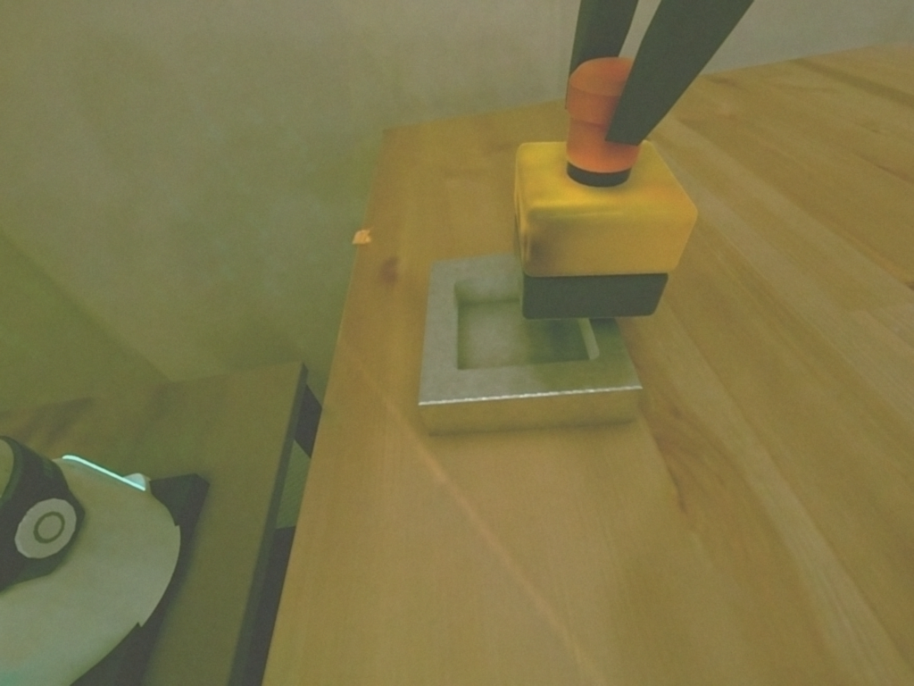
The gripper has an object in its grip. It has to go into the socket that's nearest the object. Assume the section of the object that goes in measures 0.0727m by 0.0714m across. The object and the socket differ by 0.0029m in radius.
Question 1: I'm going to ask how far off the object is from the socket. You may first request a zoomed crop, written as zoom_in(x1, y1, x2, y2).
zoom_in(380, 0, 860, 480)
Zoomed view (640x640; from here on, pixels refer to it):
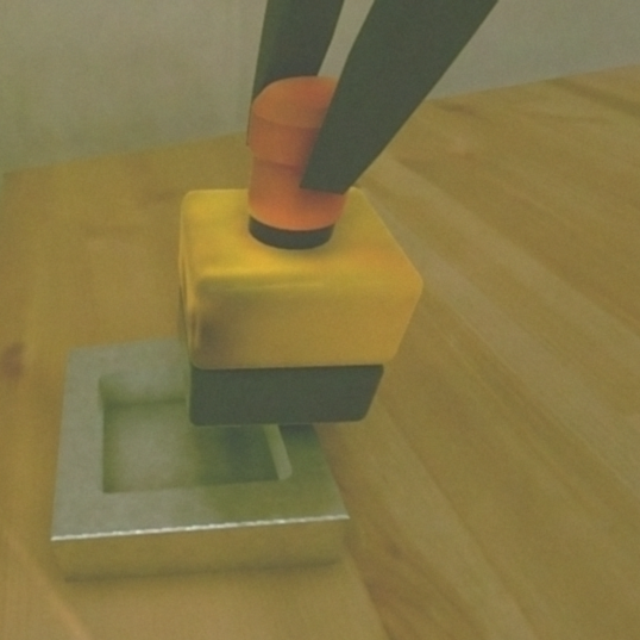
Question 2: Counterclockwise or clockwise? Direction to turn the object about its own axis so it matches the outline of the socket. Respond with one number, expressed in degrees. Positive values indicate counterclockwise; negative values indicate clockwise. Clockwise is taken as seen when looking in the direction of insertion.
+1
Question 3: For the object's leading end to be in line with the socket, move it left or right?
Left
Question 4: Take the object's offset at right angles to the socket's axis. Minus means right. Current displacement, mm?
-33.4 mm
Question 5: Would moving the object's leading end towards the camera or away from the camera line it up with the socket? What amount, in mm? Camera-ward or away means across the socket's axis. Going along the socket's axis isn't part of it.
Towards, 25.5 mm
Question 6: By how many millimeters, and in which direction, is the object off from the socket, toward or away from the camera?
25.5 mm away from the camera
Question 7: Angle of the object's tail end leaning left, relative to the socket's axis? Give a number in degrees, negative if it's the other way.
-4
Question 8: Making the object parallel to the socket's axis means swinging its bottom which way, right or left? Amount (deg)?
Right, 4°
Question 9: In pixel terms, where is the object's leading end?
(262, 372)
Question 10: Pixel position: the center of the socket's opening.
(183, 419)
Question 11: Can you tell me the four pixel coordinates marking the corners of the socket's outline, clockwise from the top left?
(98, 374), (255, 357), (295, 478), (95, 495)
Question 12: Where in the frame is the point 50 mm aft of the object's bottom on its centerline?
(280, 268)
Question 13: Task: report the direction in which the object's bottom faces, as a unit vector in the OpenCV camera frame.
[0.08, 0.67, 0.74]
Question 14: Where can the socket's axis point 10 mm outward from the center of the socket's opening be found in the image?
(182, 402)
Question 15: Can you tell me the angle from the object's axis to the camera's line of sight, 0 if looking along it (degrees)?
52°
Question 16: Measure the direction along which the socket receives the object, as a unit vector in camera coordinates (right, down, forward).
[0.14, 0.69, 0.71]
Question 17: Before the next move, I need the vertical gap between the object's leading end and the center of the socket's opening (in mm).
6.4 mm
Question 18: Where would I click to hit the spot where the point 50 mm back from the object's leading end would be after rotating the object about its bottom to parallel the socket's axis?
(272, 267)
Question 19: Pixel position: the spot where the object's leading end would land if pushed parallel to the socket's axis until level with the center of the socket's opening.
(260, 383)
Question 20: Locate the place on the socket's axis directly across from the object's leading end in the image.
(183, 408)
